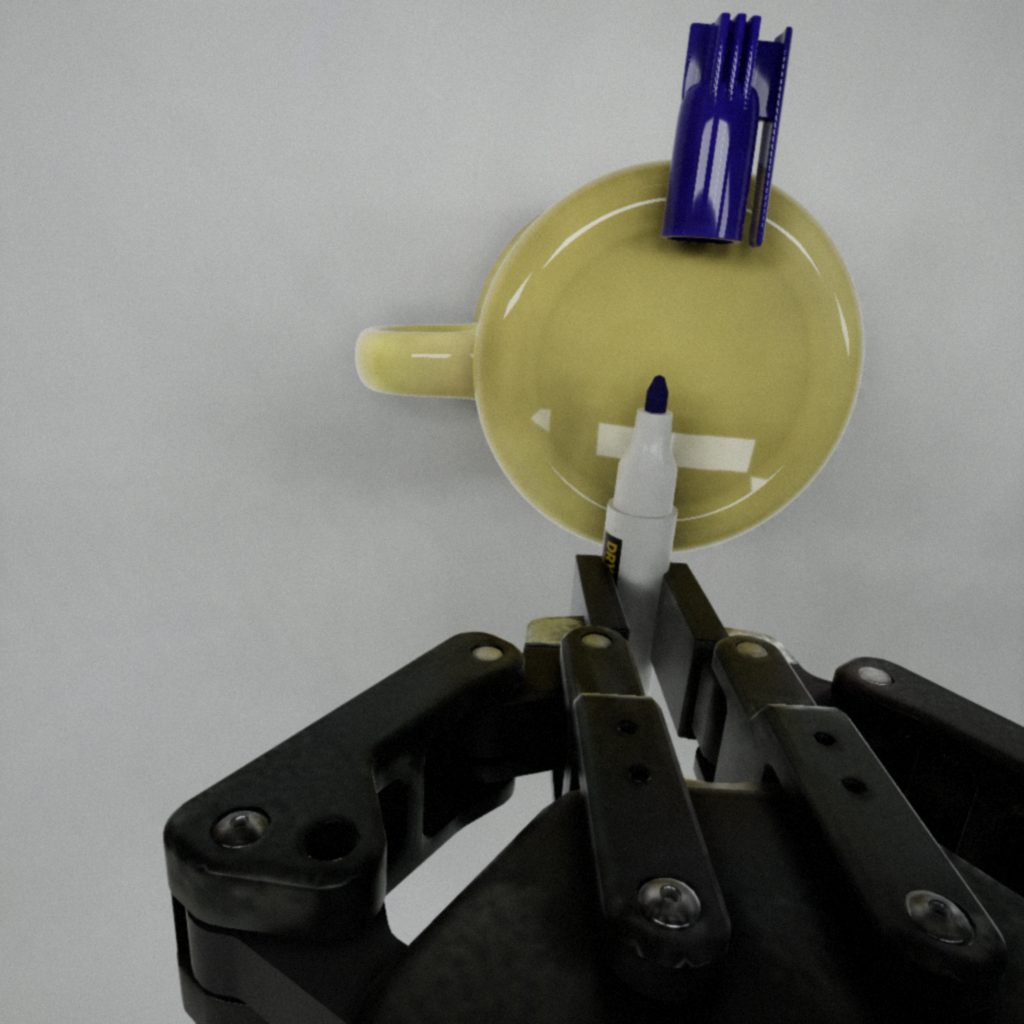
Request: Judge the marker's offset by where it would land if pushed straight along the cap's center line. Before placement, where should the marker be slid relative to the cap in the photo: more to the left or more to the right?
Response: It should be slid more to the right.

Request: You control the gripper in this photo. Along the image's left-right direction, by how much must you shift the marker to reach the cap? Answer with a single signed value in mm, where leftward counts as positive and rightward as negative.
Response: -4.3 mm

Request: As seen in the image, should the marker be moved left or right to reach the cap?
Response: Right

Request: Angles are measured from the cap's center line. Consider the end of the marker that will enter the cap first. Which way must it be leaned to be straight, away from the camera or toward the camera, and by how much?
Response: Away from the camera, 3°

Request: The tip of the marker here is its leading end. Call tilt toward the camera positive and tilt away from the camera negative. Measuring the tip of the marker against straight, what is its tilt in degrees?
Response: +3°

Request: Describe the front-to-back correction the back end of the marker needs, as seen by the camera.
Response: Leaning toward the camera
